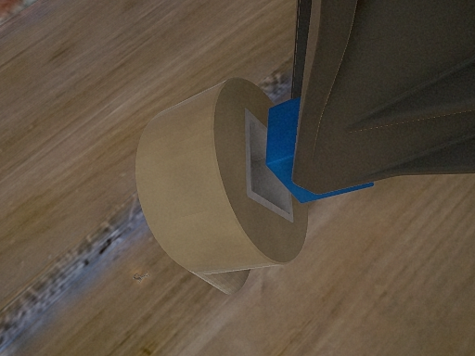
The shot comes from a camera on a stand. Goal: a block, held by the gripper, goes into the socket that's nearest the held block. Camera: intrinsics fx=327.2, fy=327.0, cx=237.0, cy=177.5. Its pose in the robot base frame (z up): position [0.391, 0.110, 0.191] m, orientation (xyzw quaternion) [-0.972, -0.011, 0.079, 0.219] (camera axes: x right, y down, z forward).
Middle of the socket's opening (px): (270,167)
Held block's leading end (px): (284,156)
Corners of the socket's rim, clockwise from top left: (249,117), (284,150), (290,214), (251,190)
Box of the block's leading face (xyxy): [264, 107, 300, 204]
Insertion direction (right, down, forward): [-0.83, 0.25, 0.50]
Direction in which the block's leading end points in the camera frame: [-0.83, 0.26, 0.50]
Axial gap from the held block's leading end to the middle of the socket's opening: 7.4 mm
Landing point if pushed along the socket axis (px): (265,162)

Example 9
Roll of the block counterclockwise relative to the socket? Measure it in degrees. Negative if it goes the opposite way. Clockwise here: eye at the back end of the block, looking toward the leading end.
-12

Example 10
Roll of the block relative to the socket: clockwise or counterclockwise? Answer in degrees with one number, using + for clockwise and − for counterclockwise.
12

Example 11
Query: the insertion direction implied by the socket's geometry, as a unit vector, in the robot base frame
[-0.90, -0.06, -0.43]

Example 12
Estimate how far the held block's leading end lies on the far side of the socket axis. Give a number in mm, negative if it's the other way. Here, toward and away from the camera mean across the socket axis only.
-2.7

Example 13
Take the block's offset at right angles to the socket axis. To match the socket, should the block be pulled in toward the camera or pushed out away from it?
Pushed out

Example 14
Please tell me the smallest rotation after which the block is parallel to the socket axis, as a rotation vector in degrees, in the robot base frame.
[0, 0, -1]

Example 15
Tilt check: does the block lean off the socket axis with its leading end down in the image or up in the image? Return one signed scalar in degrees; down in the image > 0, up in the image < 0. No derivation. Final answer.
1

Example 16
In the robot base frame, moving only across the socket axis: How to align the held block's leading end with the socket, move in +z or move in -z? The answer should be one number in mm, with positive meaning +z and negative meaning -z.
-3.2

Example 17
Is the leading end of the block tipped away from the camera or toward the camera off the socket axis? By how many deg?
0 deg
